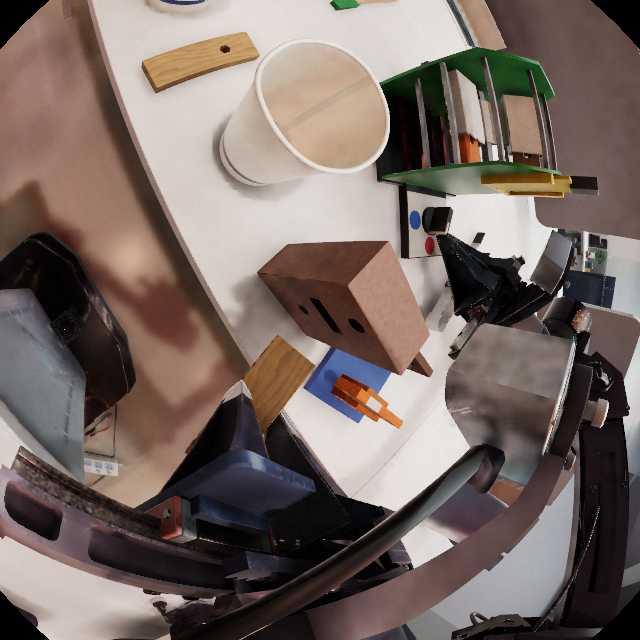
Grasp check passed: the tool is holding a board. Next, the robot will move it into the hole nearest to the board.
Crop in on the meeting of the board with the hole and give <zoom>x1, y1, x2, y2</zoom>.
<zoom>200, 250, 370, 420</zoom>
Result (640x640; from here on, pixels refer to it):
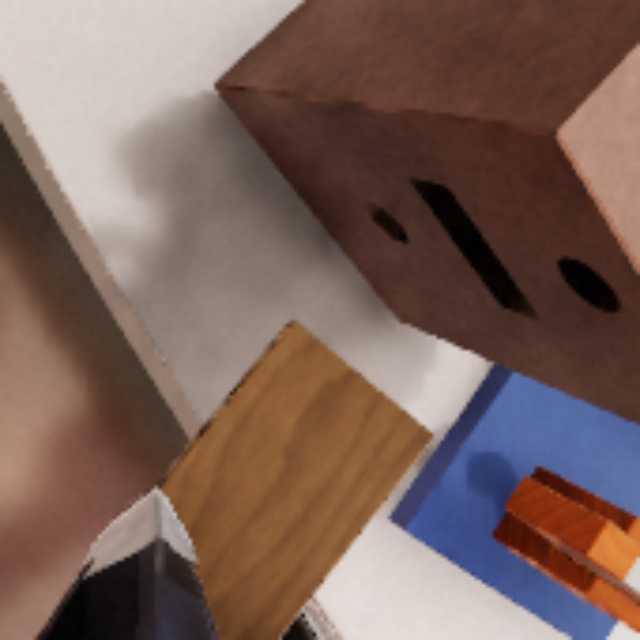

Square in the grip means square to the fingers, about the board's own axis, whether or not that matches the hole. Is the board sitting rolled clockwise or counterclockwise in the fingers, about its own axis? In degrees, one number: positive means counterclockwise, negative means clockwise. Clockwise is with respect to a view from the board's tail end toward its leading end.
+27

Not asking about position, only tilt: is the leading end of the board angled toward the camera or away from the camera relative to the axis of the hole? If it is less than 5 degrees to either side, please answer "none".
none

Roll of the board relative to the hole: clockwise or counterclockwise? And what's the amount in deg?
27 degrees counterclockwise

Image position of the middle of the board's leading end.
[360, 378]

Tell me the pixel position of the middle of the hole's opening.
[475, 250]

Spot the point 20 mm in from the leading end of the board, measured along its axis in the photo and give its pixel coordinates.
[273, 489]

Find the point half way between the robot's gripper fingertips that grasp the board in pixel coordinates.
[201, 581]

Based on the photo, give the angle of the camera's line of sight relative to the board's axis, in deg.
81

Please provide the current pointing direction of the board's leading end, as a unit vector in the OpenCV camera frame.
[0.59, -0.75, 0.29]

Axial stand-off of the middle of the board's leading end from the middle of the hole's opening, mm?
25.7 mm

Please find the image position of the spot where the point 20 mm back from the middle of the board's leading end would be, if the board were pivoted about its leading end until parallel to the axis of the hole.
[265, 482]

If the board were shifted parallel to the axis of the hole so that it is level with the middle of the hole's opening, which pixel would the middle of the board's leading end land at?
[476, 252]

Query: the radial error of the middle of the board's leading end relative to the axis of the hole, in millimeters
0.5
